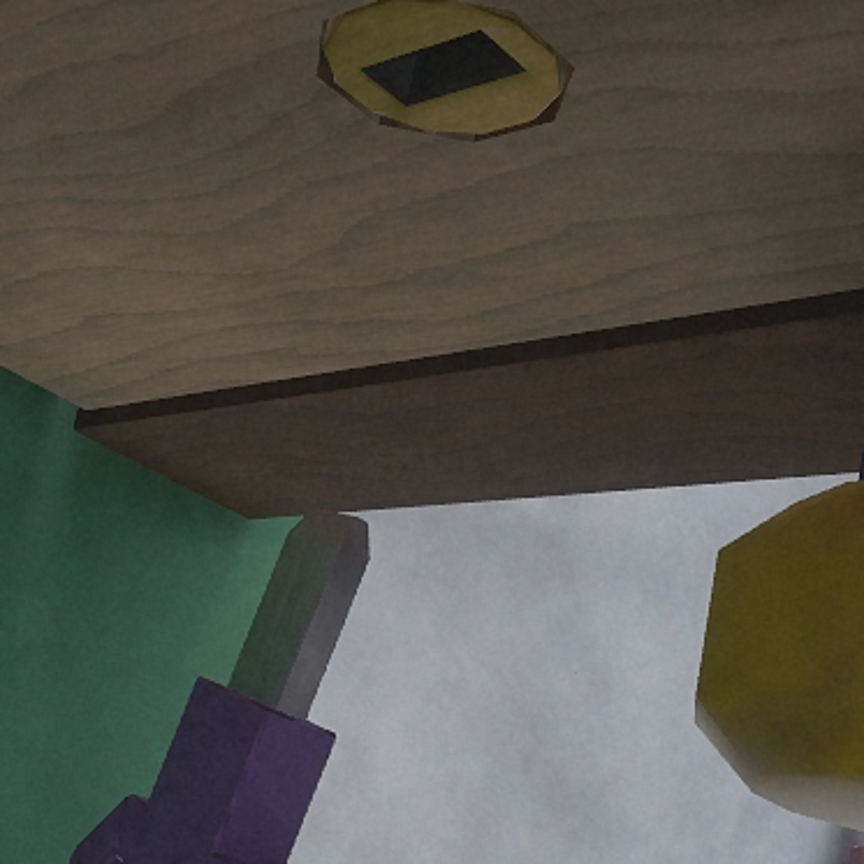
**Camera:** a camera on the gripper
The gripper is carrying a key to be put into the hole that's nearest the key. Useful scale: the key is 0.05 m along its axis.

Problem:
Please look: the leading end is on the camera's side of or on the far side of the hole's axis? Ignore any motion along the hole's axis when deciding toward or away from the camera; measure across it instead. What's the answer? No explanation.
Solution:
Far side

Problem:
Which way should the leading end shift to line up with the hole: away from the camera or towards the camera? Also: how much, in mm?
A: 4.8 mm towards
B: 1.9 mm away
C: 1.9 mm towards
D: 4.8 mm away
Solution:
A

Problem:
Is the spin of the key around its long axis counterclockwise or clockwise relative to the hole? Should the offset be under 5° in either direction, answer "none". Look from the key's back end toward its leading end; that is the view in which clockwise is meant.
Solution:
Counterclockwise

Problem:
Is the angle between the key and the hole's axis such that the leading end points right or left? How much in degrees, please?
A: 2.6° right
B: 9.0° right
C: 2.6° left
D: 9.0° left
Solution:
B

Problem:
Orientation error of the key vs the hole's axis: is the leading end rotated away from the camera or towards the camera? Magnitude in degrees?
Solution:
11.2° towards

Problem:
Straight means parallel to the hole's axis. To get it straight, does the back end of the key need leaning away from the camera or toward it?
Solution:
Toward the camera

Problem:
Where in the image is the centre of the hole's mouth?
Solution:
(441, 69)

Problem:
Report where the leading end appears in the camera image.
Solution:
(340, 514)

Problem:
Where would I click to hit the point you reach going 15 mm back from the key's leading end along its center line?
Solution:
(266, 700)

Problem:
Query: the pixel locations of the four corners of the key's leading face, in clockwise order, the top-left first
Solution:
(303, 504), (352, 513), (378, 525), (328, 515)

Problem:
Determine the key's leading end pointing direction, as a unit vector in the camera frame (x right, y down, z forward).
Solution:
[0.37, -0.93, 0.01]

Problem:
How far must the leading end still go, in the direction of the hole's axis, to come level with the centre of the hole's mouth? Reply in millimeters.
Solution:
34.9 mm

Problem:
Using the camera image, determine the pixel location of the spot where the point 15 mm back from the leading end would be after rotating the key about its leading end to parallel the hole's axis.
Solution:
(297, 707)

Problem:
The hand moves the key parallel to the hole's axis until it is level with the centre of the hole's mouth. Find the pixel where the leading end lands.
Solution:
(432, 101)
